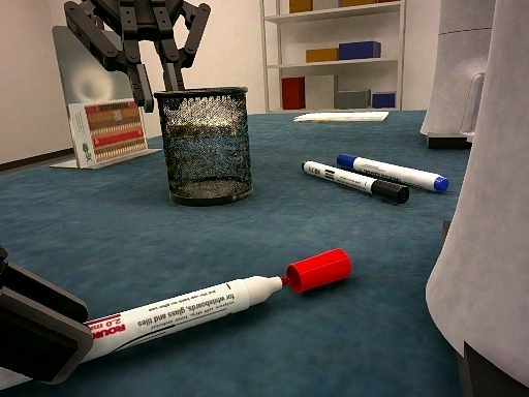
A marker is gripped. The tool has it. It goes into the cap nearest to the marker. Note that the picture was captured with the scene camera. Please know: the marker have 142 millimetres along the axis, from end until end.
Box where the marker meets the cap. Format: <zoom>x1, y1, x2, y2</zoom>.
<zoom>200, 220, 310, 330</zoom>
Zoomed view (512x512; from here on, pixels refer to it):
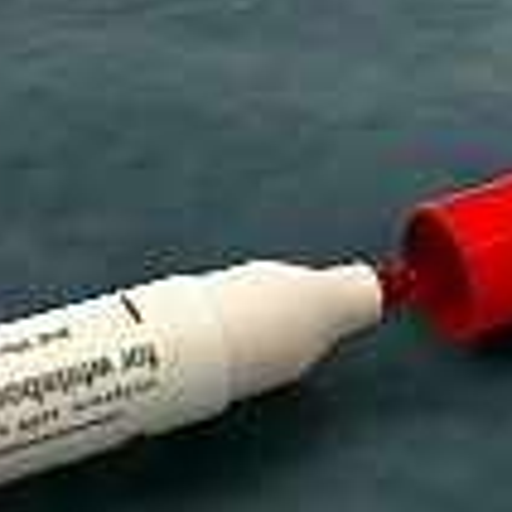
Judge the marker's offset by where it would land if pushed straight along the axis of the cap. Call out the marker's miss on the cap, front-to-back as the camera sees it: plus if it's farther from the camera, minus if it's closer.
-2.3 mm
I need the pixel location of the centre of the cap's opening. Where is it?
(437, 273)
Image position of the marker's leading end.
(415, 278)
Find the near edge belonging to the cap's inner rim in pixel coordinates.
(464, 264)
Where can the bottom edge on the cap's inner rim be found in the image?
(456, 331)
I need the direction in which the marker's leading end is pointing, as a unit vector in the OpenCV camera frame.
[0.88, -0.17, 0.45]
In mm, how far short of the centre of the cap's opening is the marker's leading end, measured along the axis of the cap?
4.0 mm
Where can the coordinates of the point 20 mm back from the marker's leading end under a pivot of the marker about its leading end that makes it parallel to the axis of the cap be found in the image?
(254, 332)
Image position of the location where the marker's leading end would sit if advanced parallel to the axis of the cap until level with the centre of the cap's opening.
(445, 267)
